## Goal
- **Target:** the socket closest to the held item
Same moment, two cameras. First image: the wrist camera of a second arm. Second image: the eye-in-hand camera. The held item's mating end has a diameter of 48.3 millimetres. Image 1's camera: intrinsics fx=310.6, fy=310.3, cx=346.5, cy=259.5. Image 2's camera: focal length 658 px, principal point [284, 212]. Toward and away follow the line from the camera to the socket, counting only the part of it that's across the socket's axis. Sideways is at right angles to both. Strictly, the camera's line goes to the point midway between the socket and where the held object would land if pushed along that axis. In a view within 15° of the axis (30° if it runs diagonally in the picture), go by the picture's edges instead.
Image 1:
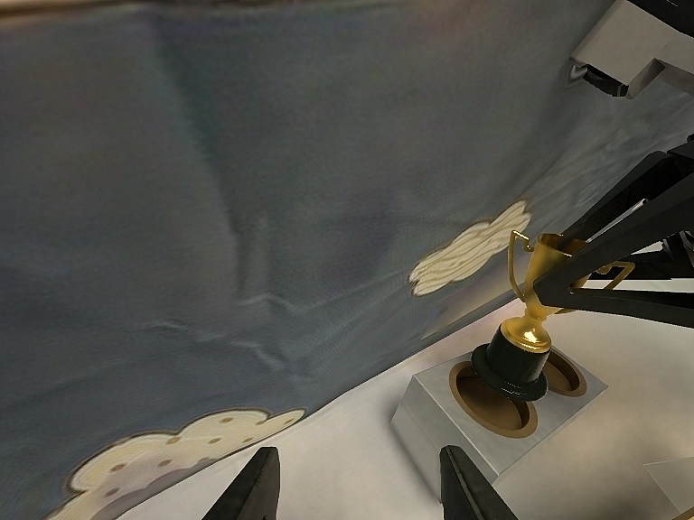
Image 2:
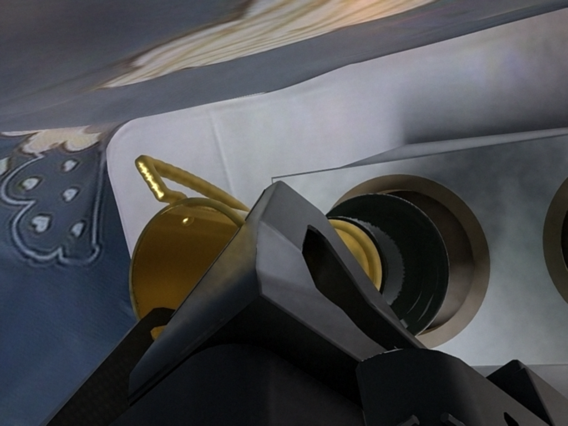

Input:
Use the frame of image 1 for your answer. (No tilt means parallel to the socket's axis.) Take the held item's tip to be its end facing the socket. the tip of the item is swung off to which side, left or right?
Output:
right
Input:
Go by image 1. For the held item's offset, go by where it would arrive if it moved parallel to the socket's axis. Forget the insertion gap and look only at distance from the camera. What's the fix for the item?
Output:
Move it away from the camera.
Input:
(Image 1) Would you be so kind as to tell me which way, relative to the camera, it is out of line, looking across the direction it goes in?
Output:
Toward the camera
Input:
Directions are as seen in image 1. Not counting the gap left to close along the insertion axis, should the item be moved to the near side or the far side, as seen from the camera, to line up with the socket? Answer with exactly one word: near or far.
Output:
far
